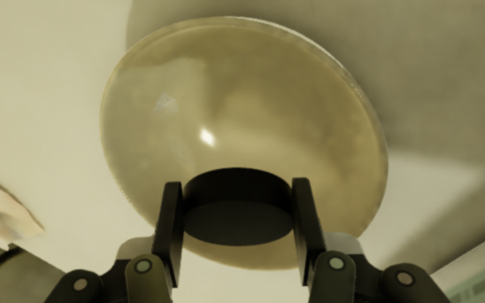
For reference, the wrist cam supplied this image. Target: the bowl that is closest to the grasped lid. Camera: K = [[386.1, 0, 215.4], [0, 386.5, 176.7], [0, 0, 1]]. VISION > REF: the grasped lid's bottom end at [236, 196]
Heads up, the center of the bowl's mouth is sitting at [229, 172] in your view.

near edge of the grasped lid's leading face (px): [255, 168]
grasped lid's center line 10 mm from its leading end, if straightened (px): [231, 210]
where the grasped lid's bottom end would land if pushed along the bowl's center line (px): [244, 177]
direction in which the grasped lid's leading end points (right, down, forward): [0.03, -0.86, 0.51]

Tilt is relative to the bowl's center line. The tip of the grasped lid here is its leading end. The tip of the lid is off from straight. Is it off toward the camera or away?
toward

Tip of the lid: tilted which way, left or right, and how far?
19.2° to the left

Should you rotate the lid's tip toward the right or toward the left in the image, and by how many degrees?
Toward the right, 19.2°

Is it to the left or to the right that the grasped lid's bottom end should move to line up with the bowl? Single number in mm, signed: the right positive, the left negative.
-7

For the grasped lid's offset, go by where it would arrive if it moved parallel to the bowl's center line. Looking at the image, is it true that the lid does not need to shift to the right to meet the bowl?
Yes
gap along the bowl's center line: 14 mm
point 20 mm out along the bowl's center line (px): [217, 199]
